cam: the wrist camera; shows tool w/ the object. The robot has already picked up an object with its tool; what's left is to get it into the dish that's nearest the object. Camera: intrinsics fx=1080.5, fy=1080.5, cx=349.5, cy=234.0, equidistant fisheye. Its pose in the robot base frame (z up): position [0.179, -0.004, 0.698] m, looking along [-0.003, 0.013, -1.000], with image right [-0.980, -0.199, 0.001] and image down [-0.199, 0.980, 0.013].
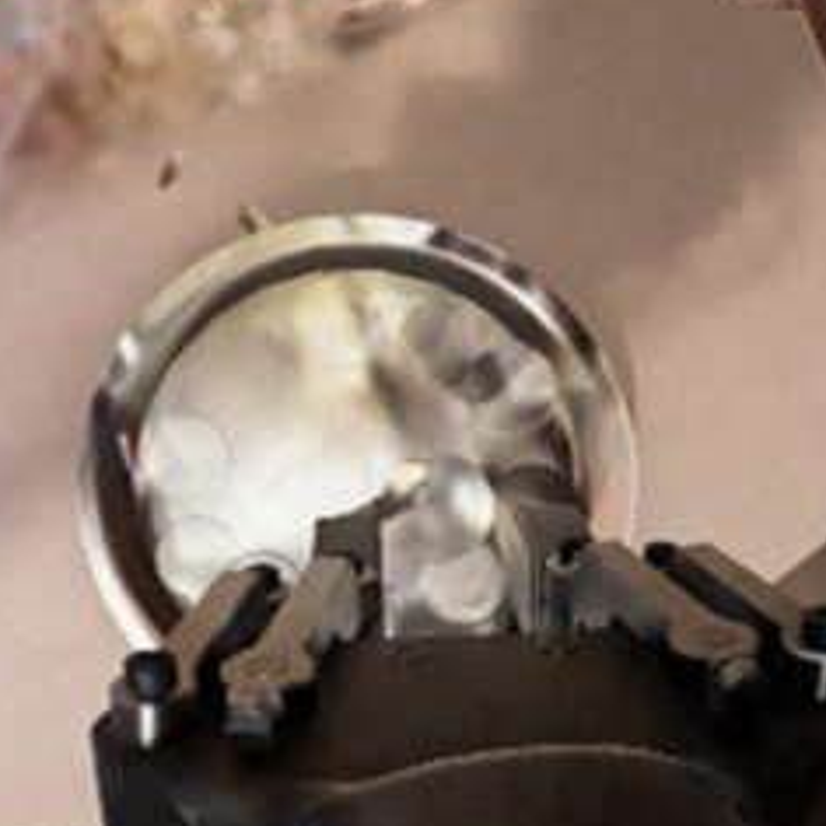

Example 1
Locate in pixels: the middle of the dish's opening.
(357, 500)
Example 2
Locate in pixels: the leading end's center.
(435, 507)
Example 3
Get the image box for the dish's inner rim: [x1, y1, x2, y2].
[96, 234, 617, 736]
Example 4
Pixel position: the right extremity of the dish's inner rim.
(618, 495)
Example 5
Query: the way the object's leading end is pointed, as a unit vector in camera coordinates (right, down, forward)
[0.00, -0.06, 1.00]
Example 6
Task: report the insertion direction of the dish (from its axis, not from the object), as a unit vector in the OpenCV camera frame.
[0.00, -0.01, 1.00]
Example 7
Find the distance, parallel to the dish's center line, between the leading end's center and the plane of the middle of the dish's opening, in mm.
Unclear from nearly end-on: roughly 44 to 74 mm. A side view would help.
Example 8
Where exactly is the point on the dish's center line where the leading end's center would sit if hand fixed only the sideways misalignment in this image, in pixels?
(359, 558)
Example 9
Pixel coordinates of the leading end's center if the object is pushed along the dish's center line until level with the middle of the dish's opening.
(420, 458)
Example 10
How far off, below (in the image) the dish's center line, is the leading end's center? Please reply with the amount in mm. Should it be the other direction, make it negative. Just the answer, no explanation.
-11.3
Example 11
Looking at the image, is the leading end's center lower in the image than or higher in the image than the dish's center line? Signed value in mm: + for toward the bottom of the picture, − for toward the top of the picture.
-11.3
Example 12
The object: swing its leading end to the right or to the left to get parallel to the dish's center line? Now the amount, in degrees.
Can't tell exactly from this view: somewhere between 16° left and 19° right. A closer look or another angle would help.
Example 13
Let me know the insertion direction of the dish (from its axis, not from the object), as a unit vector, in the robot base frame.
[0.00, 0.00, -1.00]
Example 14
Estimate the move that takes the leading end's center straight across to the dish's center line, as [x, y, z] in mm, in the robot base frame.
[13.8, 14.3, 0.0]
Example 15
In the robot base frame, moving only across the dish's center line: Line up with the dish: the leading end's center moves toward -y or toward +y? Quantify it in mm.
14.3 mm +y
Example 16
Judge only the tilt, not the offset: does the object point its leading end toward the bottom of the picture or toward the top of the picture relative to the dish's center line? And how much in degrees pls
Hard to tell from this view: probably between 22° up and 12° down. A closer look or another angle would help.
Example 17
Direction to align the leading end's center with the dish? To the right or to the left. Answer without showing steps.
left
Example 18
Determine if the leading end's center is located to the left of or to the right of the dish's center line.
right
